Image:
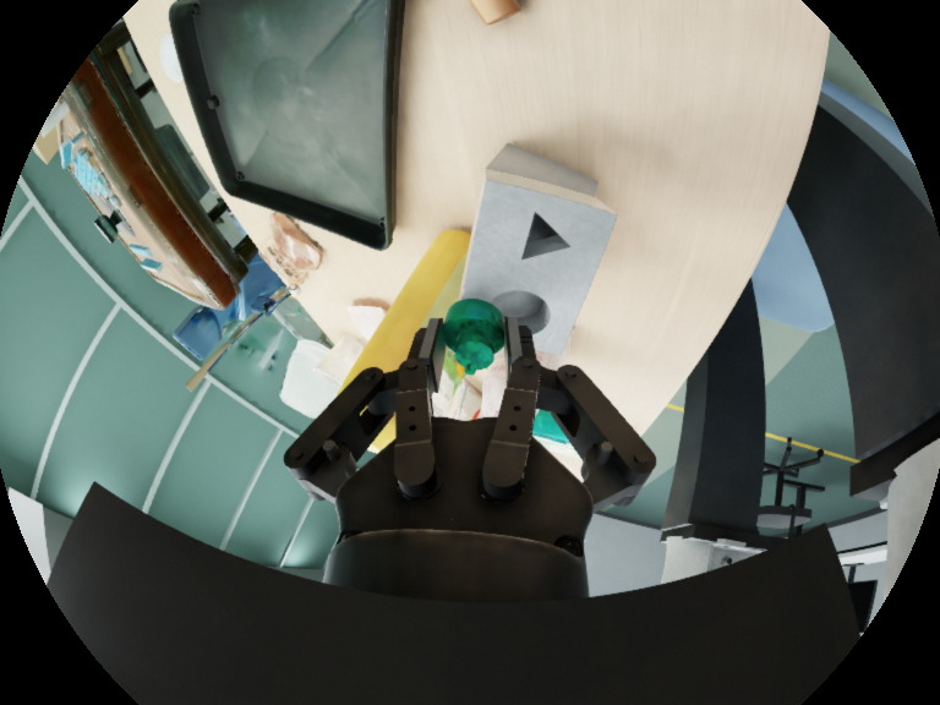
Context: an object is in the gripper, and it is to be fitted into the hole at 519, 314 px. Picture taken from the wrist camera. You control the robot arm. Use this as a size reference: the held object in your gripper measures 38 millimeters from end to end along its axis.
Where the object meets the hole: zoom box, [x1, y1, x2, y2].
[350, 220, 600, 470]
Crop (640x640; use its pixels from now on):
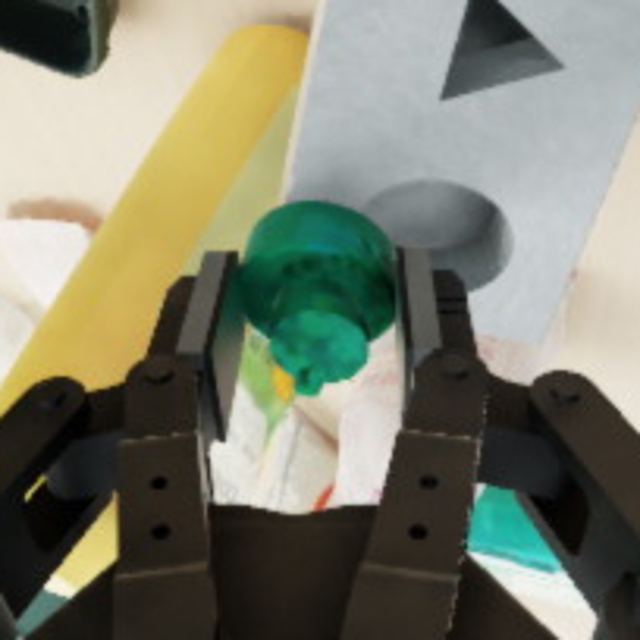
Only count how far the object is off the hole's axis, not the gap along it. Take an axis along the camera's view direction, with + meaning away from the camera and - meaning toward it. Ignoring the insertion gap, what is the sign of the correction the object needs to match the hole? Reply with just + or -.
+
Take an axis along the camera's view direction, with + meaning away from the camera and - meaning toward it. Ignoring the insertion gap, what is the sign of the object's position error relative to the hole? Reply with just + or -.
-
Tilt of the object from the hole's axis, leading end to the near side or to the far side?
far side
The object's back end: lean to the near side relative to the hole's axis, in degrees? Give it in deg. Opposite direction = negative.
4
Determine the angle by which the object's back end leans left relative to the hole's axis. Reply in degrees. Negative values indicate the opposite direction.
-1
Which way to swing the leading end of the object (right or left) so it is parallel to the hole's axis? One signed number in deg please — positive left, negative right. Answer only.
-1
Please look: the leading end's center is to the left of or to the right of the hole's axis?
left
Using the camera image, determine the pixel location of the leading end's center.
[321, 258]
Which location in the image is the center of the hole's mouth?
[433, 241]
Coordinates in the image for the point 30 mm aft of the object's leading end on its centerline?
[319, 331]
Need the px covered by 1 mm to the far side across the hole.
3.5
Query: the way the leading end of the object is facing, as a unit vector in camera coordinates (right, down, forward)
[0.02, -0.57, 0.82]
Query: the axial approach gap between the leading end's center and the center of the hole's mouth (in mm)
8.8 mm
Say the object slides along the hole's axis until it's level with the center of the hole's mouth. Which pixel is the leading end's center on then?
[321, 237]
